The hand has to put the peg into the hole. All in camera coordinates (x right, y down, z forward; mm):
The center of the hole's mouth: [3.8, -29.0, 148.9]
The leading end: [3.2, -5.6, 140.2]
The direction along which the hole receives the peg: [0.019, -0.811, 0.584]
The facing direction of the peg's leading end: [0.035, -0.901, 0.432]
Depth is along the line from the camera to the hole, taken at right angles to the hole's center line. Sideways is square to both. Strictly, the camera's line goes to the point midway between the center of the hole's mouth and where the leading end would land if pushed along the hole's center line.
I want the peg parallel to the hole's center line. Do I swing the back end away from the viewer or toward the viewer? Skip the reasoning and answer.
Toward

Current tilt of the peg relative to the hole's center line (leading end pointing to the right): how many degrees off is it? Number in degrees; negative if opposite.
1

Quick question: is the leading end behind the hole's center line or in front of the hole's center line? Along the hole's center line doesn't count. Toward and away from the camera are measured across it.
Behind
